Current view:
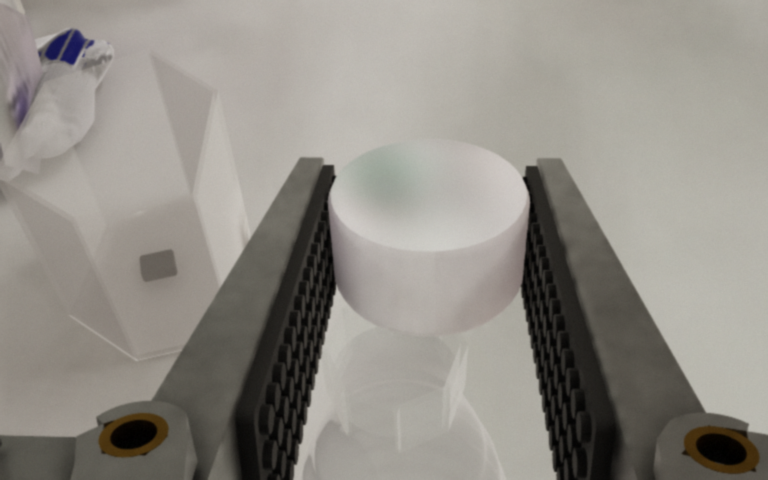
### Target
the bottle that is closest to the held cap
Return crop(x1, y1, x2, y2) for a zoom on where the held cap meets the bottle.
crop(200, 70, 530, 400)
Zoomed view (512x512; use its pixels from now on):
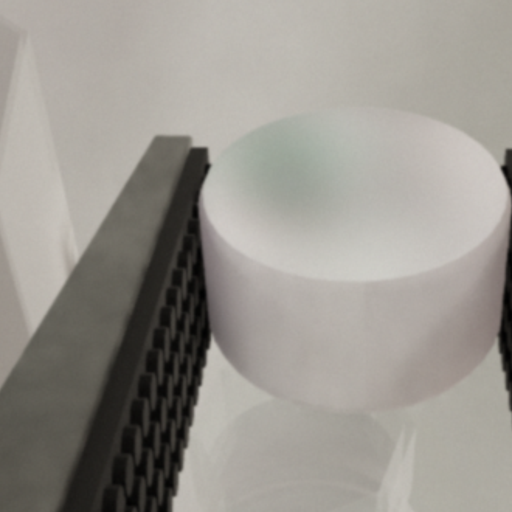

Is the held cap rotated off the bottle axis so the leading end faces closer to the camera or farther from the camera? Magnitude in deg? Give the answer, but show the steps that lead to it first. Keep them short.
If it were straight, the held cap would be seen about 39° from end-on
It's seen about 50° from end-on
Its top leans 50 - 39 = 11° farther from the camera, so its leading end points closer to the camera
Final answer: closer, 11°

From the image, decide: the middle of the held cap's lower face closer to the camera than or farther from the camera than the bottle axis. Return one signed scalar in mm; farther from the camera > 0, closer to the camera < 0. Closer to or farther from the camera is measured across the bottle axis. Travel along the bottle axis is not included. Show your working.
Leading end at (353, 318), bottle at (300, 431)
Gap along the axis ≈ 15.9 mm
Pushed straight on, it lands at (352, 399)
Its miss has a component of 31.4 px farther from the camera
Scale that way ≈ 6.72 px/mm
Offset = 31.4 / 6.72 = 4.7 mm
Final answer: 4.7

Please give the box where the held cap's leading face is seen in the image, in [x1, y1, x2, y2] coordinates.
[212, 233, 498, 420]

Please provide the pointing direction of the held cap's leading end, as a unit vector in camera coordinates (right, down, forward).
[0.03, 0.79, 0.62]

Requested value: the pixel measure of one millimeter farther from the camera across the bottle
6.9

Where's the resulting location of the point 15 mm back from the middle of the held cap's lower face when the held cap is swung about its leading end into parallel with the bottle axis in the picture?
(355, 229)

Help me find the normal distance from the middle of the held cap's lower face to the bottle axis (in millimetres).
8.0 mm
